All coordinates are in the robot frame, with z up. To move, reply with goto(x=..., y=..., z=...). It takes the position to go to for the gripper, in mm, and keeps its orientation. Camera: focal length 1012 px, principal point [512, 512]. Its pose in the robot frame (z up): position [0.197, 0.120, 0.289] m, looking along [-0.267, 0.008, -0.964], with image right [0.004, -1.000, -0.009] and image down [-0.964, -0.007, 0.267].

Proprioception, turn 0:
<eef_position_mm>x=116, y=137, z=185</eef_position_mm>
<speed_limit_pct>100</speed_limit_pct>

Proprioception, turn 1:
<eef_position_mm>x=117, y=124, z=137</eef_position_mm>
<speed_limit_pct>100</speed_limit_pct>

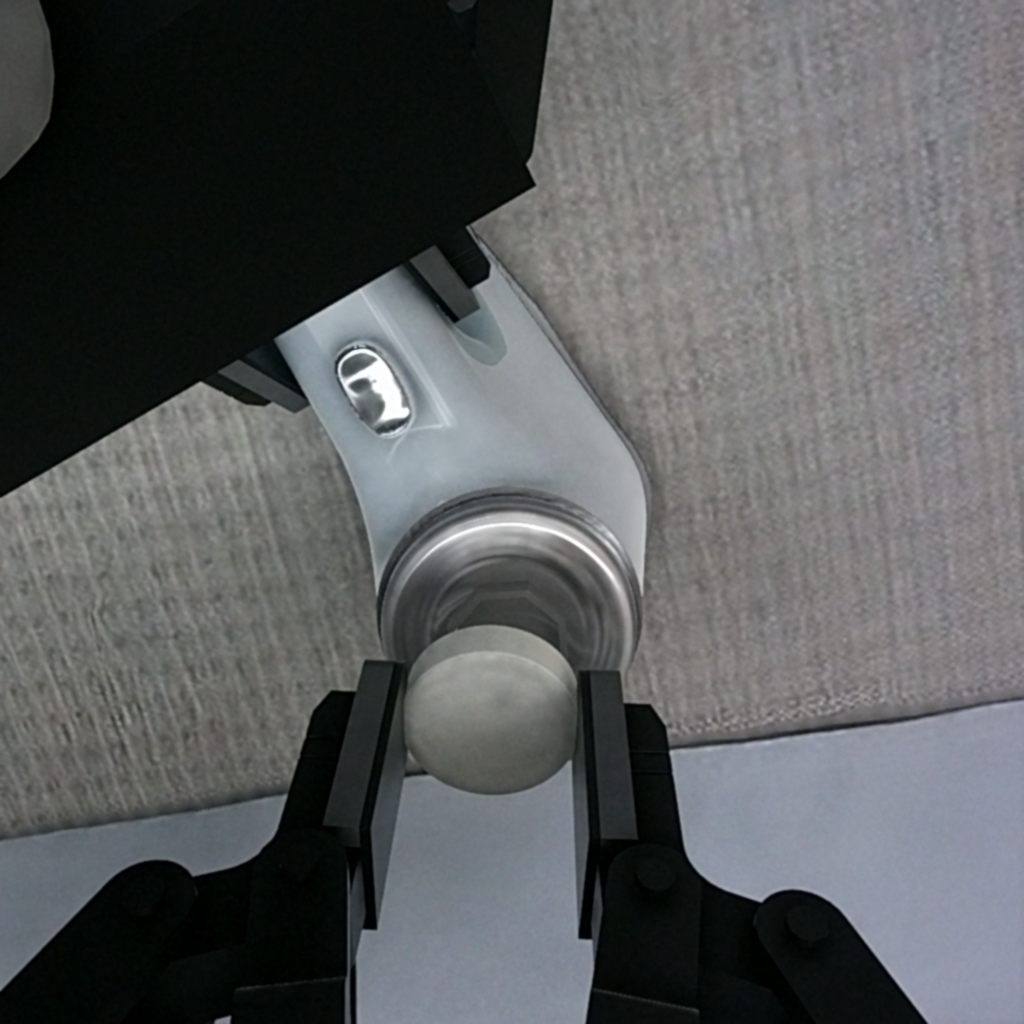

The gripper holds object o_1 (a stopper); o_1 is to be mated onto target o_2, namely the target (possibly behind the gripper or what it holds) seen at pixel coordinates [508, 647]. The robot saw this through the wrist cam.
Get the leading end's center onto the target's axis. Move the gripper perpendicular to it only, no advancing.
goto(x=117, y=122, z=137)

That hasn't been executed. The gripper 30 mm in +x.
goto(x=147, y=124, z=137)

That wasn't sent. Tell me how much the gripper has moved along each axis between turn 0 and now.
x=1, y=-13, z=-48
